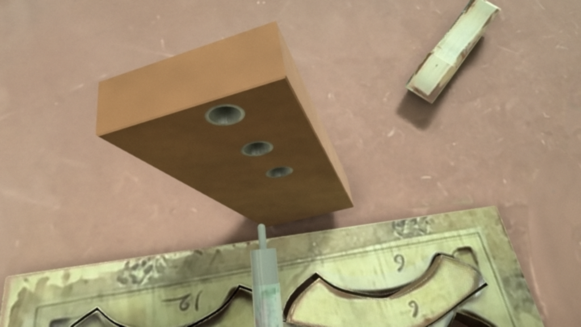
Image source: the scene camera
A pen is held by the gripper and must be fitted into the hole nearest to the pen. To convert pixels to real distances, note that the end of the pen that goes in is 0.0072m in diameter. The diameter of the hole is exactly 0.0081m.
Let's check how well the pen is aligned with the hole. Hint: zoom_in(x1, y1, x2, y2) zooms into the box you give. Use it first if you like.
zoom_in(120, 47, 400, 327)
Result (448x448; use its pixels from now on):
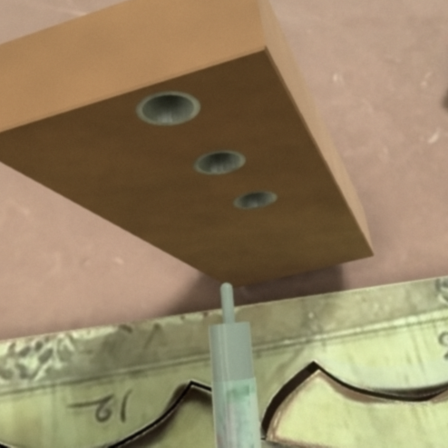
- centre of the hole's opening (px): [219, 162]
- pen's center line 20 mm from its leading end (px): [234, 401]
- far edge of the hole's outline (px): [220, 171]
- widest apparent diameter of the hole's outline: 42 px
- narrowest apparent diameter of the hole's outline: 19 px
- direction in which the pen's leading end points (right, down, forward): [-0.09, -0.96, 0.25]
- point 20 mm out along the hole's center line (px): [233, 263]
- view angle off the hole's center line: 64°
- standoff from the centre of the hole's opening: 22.7 mm
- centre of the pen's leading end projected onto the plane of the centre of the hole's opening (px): [211, 168]
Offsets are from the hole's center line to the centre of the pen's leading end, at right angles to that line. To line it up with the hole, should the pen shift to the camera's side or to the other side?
the camera's side
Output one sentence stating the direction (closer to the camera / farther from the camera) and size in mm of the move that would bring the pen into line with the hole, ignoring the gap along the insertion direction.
Move it 2.2 mm closer to the camera.
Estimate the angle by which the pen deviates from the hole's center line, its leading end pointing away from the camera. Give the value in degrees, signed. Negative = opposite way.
-9
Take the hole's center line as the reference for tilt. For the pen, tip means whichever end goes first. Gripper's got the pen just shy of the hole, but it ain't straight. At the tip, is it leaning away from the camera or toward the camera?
Toward
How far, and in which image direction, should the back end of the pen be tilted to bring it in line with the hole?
3° to the right
